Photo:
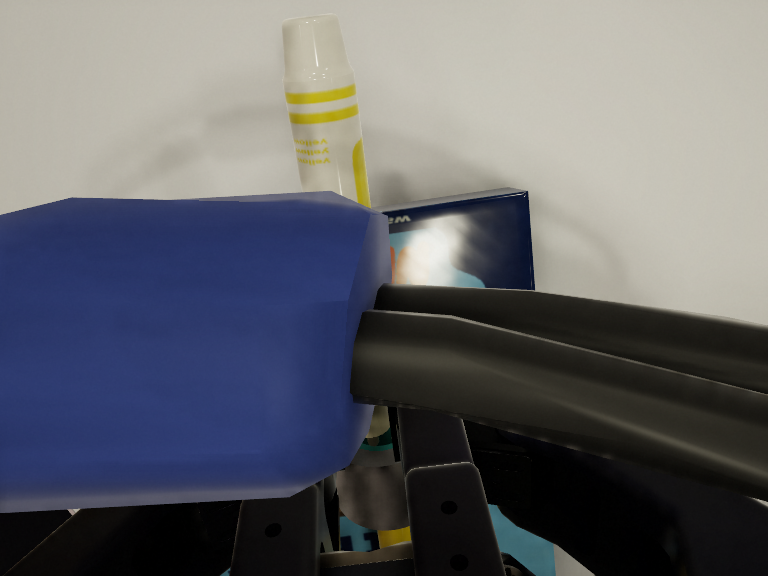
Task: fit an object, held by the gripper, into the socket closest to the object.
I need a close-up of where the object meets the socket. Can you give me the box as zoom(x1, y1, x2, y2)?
zoom(300, 370, 450, 520)
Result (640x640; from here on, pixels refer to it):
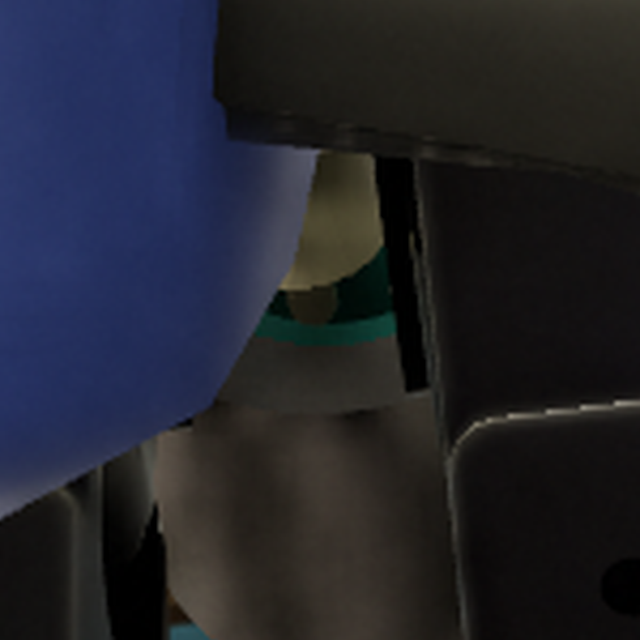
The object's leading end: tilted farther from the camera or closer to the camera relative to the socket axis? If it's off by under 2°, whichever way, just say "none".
none
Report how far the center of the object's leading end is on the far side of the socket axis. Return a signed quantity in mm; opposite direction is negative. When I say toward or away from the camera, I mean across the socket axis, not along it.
-8
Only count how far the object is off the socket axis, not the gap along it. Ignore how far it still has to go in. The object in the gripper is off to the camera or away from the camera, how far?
To the camera, 8 mm.
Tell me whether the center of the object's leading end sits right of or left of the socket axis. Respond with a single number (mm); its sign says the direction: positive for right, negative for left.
-3
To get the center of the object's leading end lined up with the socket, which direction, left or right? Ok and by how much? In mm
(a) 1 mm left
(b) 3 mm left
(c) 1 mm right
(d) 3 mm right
d
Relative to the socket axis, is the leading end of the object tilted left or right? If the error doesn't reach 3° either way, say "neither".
neither
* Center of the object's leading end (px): (315, 320)
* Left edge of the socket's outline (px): (216, 253)
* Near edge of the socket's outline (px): (358, 321)
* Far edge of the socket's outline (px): (329, 150)
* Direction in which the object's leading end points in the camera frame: [0.11, 0.88, 0.45]
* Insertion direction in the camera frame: [0.11, 0.88, 0.47]
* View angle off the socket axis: 49.0°
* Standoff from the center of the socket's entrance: 0 mm
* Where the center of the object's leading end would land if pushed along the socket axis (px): (315, 321)
